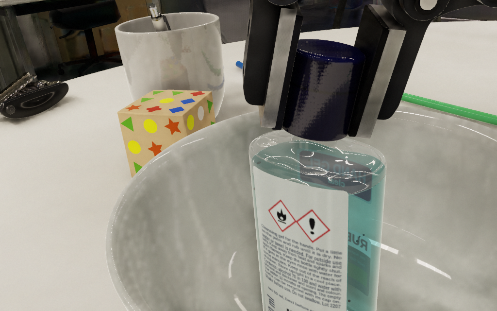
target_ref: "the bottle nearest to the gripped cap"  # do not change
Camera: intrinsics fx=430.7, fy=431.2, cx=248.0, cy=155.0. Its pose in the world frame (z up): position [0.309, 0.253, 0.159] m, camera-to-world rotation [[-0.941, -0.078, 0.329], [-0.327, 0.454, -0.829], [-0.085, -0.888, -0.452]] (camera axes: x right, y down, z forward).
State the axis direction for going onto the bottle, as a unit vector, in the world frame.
[0.00, 0.00, -1.00]

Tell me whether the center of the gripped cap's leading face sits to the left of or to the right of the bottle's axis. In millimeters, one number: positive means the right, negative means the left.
0.1

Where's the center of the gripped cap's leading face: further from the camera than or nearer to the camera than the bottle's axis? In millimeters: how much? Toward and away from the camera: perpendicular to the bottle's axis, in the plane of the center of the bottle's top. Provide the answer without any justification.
further, 0.5 mm
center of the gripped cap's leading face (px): [313, 126]
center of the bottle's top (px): [313, 140]
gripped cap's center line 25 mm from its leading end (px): [327, 52]
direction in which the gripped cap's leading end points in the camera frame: [-0.10, 0.88, 0.46]
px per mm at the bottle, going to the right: 3.0
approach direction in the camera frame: [0.08, 0.89, 0.45]
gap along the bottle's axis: 4.9 mm
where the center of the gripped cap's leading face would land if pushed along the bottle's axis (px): [313, 139]
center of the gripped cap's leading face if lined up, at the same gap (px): [312, 126]
